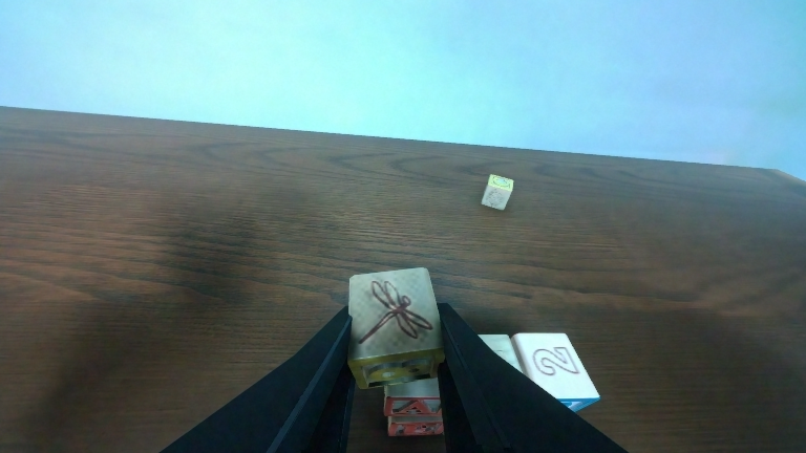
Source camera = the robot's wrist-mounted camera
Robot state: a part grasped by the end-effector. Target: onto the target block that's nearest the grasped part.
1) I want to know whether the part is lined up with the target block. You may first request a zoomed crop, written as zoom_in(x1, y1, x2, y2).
zoom_in(250, 233, 470, 453)
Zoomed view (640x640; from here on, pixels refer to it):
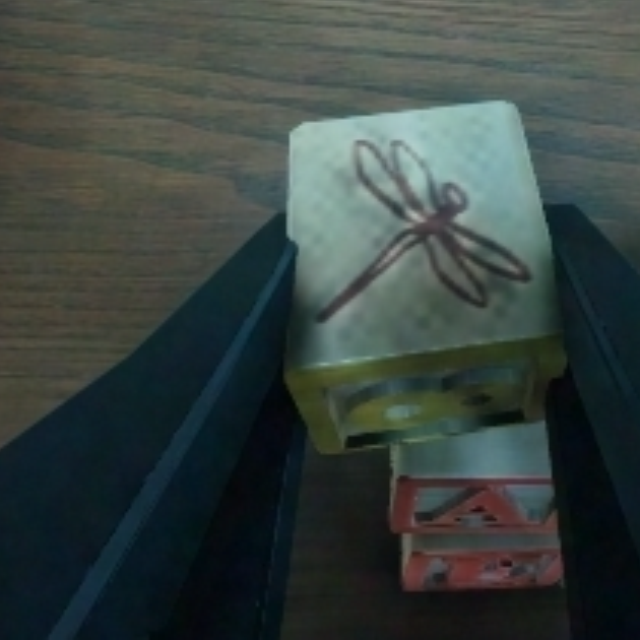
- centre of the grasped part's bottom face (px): (424, 320)
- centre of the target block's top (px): (493, 369)
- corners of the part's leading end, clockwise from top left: (319, 235), (505, 211), (550, 422), (321, 457)
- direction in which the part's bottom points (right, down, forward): [0.01, 0.72, 0.69]
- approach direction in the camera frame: [-0.10, 0.75, 0.65]
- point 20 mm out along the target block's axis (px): (512, 312)
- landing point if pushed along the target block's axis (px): (415, 371)
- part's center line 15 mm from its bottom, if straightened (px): (433, 268)

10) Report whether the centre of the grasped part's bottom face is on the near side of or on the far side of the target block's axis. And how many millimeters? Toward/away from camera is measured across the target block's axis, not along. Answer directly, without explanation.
4 mm to the near side

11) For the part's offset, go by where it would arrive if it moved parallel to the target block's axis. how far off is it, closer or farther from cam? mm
closer, 4 mm

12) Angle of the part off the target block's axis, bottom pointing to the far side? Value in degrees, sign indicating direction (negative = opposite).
4

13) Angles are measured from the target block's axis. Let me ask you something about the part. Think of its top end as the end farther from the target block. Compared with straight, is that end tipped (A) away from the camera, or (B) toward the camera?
B

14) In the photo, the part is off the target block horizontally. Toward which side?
The left side

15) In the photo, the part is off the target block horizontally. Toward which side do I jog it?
The right side

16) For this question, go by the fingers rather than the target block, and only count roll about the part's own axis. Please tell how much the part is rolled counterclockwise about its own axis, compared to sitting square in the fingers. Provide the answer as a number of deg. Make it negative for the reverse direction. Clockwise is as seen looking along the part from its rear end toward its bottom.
7

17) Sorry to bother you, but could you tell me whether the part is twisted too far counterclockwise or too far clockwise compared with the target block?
Counterclockwise

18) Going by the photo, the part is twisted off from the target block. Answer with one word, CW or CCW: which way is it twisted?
CCW

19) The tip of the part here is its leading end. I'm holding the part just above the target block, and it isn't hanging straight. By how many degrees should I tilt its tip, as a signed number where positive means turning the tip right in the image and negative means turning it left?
-5°

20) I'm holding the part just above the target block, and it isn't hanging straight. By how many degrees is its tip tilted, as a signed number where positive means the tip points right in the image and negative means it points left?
5°
